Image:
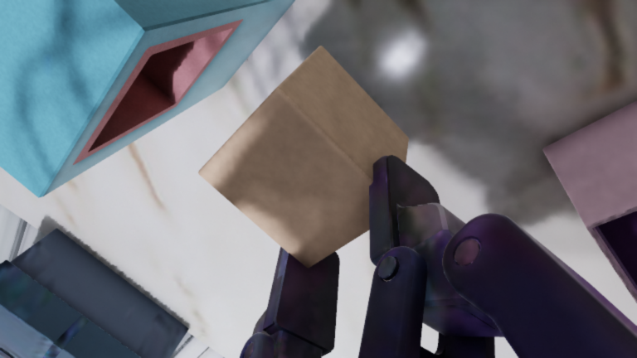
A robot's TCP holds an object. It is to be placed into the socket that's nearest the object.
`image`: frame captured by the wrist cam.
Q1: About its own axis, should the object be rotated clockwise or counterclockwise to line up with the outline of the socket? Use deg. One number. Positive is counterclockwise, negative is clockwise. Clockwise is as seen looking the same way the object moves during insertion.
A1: -2.4
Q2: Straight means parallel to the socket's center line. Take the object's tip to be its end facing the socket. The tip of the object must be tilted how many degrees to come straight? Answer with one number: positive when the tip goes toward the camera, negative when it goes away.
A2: -1.6°
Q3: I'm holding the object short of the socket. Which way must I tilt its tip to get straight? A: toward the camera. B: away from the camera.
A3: B
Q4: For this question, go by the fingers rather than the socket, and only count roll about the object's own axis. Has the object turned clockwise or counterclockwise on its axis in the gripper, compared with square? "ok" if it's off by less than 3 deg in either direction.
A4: ok
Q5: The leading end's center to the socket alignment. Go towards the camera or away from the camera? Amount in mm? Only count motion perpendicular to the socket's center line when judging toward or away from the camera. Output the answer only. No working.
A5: 7 mm away
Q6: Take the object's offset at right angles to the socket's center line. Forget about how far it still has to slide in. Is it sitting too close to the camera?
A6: Yes
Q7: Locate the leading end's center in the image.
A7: [263, 104]
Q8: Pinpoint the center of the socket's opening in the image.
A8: [166, 85]
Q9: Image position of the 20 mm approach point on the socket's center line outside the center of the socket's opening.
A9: [210, 127]
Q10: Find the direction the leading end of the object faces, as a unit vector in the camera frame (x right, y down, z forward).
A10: [-0.71, -0.68, -0.21]
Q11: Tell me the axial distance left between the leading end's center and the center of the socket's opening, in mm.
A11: 27
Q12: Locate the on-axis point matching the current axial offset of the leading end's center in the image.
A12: [226, 142]
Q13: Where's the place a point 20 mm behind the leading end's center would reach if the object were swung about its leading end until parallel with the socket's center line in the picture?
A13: [305, 146]
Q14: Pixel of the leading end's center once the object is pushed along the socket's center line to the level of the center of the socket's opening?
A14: [201, 42]
